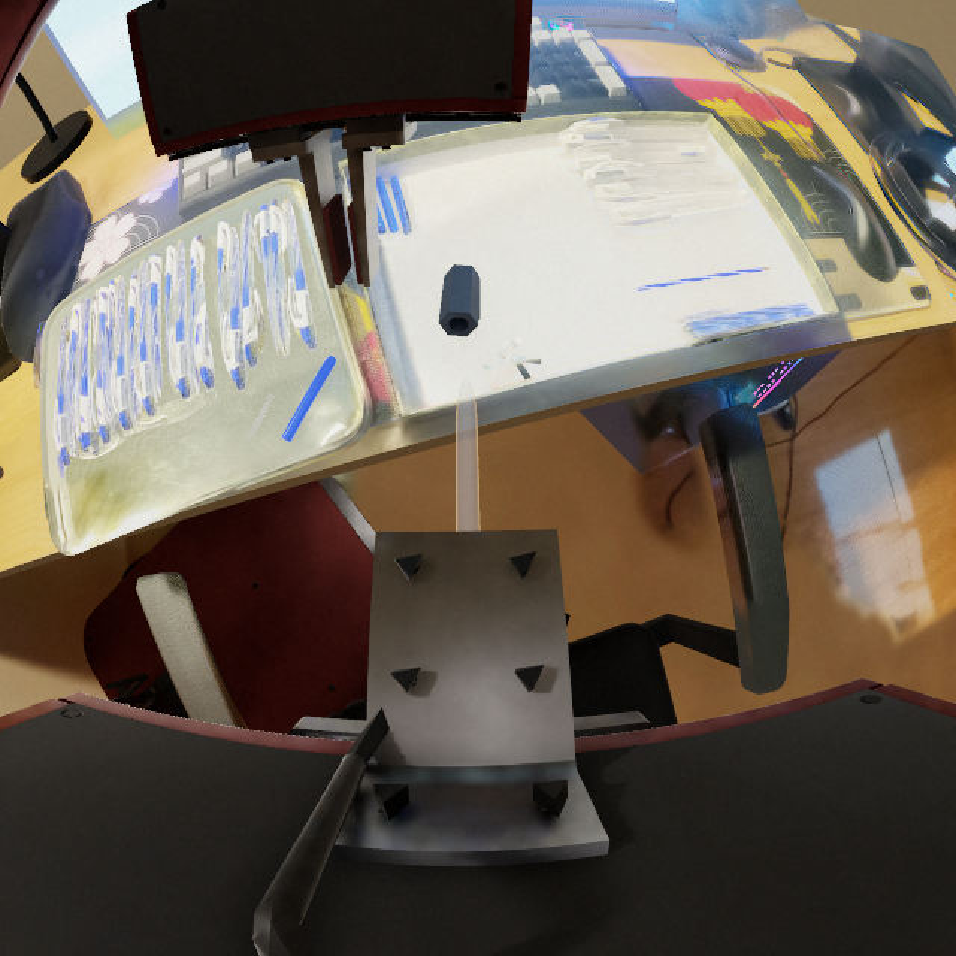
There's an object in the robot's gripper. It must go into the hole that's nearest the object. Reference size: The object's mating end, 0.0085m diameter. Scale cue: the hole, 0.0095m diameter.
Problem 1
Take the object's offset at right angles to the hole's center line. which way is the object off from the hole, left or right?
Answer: right

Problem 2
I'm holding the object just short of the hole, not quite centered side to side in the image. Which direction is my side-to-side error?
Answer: Rightward.

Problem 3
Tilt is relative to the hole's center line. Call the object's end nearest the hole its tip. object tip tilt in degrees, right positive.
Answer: -3

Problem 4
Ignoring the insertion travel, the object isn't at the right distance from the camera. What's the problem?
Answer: It's too far from the camera.

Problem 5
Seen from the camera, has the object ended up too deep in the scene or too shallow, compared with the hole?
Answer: Too deep
